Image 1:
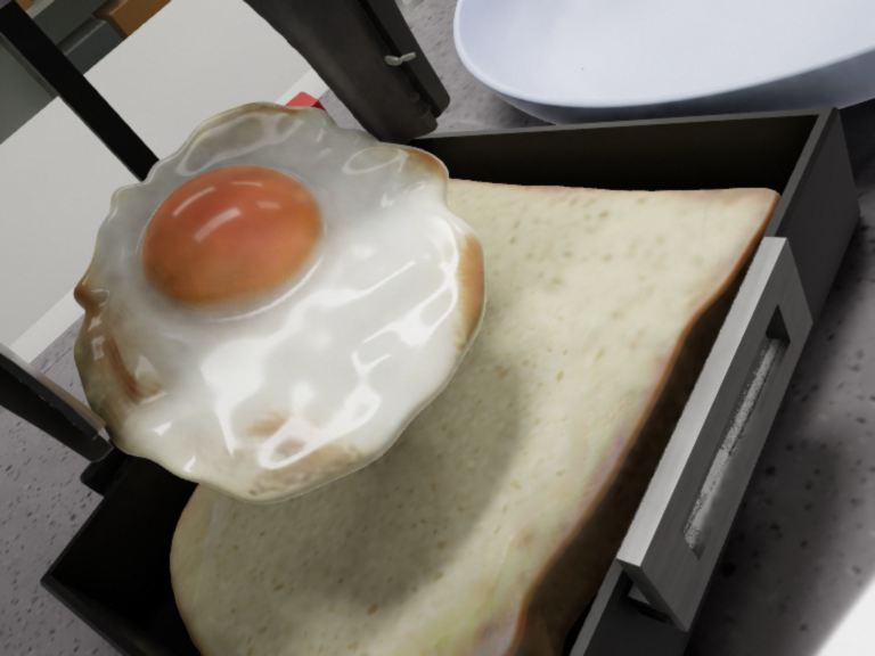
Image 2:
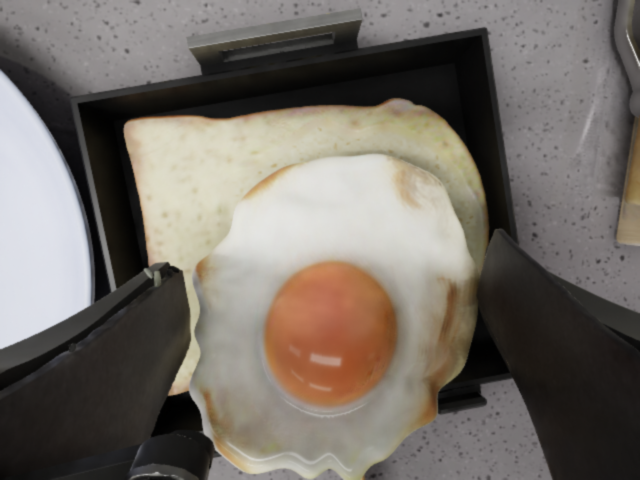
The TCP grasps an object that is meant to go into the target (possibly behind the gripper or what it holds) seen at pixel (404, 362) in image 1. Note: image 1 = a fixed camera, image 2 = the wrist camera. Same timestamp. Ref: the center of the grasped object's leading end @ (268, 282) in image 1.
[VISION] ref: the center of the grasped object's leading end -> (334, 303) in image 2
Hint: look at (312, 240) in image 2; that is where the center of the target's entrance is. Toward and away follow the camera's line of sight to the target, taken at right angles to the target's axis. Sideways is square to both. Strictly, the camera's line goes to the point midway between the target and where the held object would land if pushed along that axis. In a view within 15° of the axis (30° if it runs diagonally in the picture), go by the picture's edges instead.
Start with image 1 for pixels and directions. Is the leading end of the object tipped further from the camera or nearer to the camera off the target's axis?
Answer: further
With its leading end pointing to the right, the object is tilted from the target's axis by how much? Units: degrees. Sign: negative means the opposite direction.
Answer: -12
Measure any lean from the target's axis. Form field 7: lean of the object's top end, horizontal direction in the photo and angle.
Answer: Right, 12°
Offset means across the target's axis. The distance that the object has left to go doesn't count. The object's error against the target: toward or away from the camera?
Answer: Away
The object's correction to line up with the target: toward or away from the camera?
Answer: Toward
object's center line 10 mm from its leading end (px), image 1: (251, 249)
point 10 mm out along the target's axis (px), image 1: (380, 334)
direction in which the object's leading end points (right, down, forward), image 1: [0.17, 0.61, 0.77]
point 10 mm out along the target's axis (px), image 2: (313, 242)
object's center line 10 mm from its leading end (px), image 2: (331, 299)
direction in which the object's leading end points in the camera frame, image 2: [0.11, 0.26, 0.96]
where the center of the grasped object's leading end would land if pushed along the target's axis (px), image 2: (329, 288)
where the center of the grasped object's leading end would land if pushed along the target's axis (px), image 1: (341, 361)
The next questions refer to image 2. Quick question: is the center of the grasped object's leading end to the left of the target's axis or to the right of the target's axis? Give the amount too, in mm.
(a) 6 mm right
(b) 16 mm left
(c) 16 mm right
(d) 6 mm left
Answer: a
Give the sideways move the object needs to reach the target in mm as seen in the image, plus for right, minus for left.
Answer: -6 mm
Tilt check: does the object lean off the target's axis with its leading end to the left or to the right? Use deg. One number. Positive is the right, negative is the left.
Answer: +8
